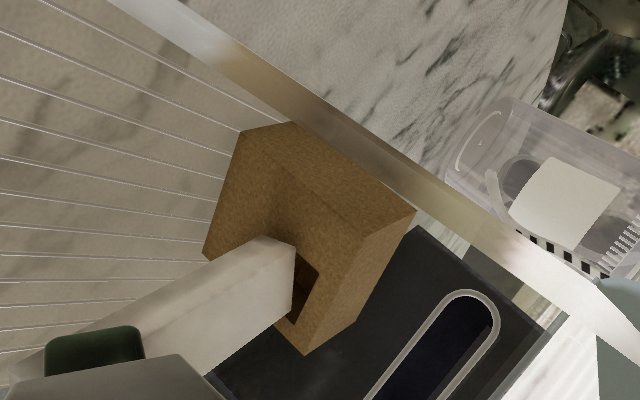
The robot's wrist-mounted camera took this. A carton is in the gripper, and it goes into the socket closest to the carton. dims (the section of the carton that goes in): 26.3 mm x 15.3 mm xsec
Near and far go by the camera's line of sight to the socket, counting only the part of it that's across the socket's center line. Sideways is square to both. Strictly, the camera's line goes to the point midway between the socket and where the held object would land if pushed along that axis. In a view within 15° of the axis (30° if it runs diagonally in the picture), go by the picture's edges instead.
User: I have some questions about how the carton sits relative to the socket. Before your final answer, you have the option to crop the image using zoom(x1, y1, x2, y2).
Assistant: zoom(70, 40, 430, 400)
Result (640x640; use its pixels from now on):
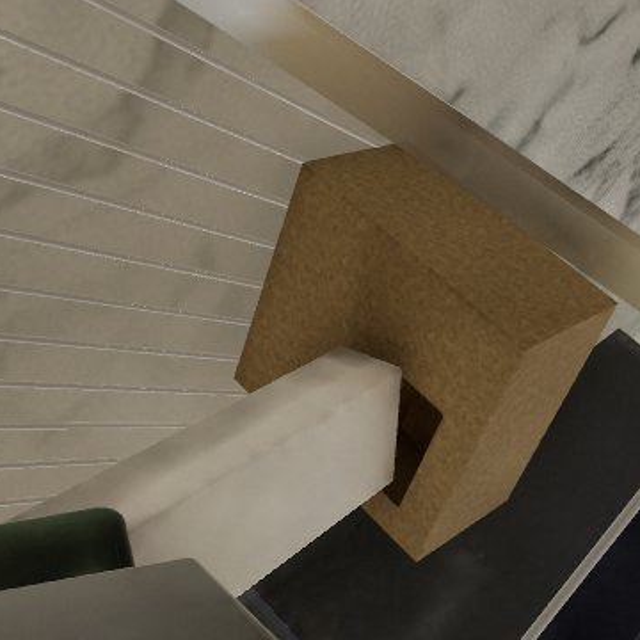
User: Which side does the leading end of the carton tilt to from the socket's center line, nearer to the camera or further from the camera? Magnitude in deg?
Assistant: 5.5° further
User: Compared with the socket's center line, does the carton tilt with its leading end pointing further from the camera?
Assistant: Yes
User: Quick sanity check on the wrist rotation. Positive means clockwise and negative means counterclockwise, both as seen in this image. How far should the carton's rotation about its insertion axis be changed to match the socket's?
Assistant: 19.7°
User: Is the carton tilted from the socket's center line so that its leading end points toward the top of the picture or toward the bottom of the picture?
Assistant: Up
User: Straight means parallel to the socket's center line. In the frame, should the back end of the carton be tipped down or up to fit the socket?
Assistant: up
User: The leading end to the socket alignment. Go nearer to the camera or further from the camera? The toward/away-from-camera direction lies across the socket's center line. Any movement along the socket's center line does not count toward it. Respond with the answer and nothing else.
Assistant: Nearer
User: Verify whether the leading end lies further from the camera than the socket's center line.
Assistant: Yes
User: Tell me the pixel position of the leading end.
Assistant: (368, 413)
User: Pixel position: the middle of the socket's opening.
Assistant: (392, 436)
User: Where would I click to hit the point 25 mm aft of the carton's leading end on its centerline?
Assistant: (289, 463)
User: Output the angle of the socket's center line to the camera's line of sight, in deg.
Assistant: 48.1
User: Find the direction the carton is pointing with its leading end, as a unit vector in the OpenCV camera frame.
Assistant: [0.52, -0.27, 0.81]
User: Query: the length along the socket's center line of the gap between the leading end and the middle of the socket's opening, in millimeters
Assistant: 1.6
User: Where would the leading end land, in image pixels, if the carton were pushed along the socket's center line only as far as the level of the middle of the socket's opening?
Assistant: (373, 410)
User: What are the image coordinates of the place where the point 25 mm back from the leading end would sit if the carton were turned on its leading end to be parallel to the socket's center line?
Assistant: (277, 457)
